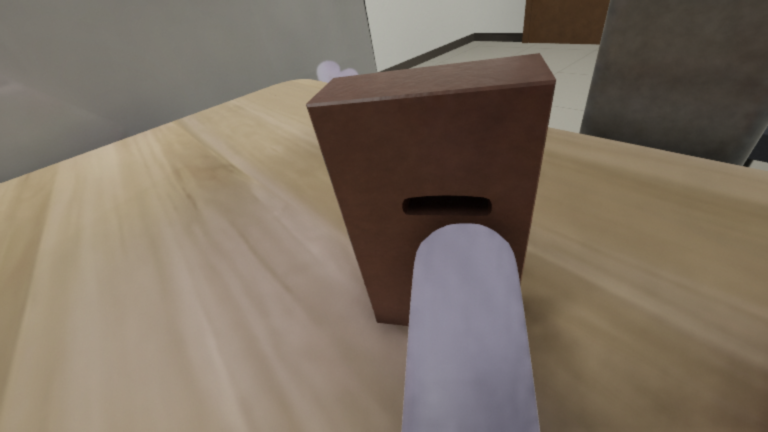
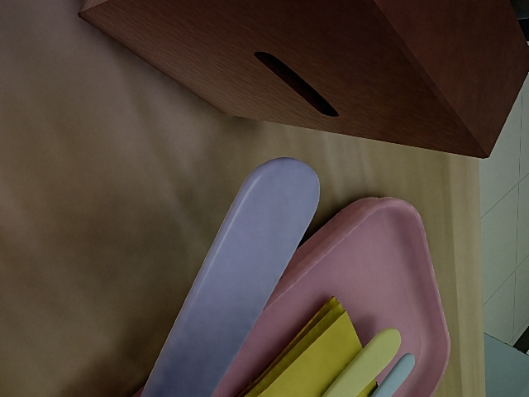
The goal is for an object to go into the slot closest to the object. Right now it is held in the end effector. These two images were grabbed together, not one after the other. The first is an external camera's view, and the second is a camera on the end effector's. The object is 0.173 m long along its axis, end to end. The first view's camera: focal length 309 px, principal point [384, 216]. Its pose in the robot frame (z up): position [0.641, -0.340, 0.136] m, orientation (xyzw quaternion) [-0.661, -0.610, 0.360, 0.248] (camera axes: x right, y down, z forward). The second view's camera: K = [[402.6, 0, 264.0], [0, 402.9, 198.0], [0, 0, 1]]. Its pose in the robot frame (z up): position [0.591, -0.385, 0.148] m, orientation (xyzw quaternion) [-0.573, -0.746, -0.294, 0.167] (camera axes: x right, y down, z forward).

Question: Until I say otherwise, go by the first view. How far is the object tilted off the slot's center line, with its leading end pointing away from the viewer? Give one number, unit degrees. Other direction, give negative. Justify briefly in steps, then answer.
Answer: If it were straight, the object would be seen about 42° from end-on
It's seen about 47° from end-on
Its rear end leans 47 - 42 = 5° away from the viewer, so its leading end points toward the viewer
Answer: -5
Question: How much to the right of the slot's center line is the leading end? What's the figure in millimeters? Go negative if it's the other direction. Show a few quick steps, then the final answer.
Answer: Leading end at [465, 225], slot at [445, 205]
Gap along the axis ≈ 13.4 mm
Pushed straight in, it lands at [466, 190]
Its miss has a component of 20.0 px to the right
Scale that way ≈ 3.97 px/mm
Offset = 20.0 / 3.97 = 5.0 mm
Answer: +5.0
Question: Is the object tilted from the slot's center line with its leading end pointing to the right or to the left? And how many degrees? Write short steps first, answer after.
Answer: Leading end at [465, 225]
30 mm back along its center line: [463, 368]
If it were straight, that would be at [461, 360]
The difference has a component of 2.5 px to the right
At about 6.93 px/mm, that's 2.5 / 6.93 = 0.4 mm
Its rear end leans asin(0.4 / 30) = 1° that way, so its leading end points to the left
Answer: Left, 1°
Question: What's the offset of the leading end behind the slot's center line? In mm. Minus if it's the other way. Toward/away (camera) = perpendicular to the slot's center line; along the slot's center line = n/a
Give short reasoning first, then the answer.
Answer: The first view: leading end at [465, 225], slot at [445, 205]
The second view: leading end at [304, 163], slot at [300, 87]
Let g be the gap along the axis, d the offset away from the first view's camera, and s the offset to the right in the first view
s ≈ 5.0 mm
In the first view it looks 4.0 mm out along the axis: 0.62 g + 0.78 d - 0.04 s = 4.0
In the second view it looks 12.5 mm out along the axis: 0.95 g + 0.24 d + 0.22 s = 12.5
Solving: g = 13.3 mm, d = -5.2 mm
Answer: -5.2
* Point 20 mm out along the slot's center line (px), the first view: [439, 262]
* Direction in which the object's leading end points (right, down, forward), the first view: [0.19, -0.71, 0.68]
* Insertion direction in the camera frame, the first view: [0.21, -0.64, 0.74]
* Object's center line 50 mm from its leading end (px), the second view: [182, 382]
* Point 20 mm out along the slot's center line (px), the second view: [256, 176]
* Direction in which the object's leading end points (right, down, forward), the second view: [0.49, -0.87, -0.02]
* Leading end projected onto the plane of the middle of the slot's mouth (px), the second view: [334, 103]
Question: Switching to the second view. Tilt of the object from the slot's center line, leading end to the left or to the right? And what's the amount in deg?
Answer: Right, 3°
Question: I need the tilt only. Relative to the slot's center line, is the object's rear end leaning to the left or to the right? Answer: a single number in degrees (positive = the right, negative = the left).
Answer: -3
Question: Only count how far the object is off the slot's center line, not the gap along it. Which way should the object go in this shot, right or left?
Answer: It should go left.
